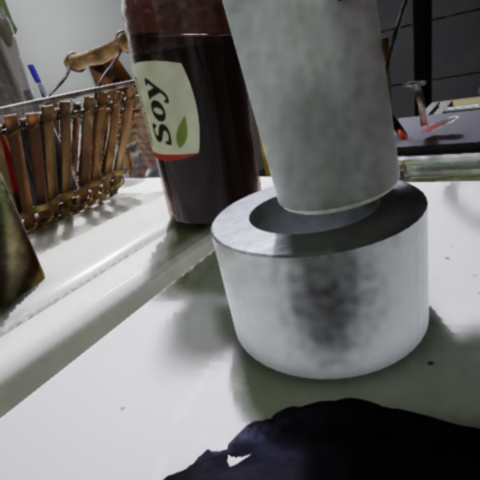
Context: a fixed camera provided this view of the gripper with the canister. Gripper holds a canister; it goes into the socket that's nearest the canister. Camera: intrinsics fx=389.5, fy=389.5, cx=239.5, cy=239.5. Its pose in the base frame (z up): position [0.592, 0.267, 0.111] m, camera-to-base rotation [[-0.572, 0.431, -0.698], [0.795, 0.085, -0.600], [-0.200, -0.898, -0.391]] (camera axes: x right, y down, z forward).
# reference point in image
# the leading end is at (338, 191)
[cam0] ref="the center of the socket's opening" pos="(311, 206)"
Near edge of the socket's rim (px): (312, 233)
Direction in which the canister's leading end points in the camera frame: [0.30, 0.87, 0.38]
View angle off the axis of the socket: 70°
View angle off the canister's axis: 70°
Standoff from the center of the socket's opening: 3.6 mm
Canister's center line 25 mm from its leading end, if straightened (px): (330, 118)
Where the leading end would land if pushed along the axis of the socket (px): (339, 201)

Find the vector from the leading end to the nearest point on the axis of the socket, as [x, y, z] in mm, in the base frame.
[6.1, -7.6, 0.0]

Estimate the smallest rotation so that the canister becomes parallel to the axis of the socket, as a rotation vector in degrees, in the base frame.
[-5, -4, 0]

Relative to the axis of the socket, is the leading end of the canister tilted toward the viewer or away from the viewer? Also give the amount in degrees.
1° away

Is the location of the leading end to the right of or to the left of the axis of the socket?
Right

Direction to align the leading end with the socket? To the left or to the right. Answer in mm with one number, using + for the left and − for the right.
9.6

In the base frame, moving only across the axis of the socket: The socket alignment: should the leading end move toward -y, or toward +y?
-y

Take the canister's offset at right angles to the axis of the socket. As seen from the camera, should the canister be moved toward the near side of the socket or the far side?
near

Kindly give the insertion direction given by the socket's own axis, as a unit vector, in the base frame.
[0.00, 0.00, -1.00]
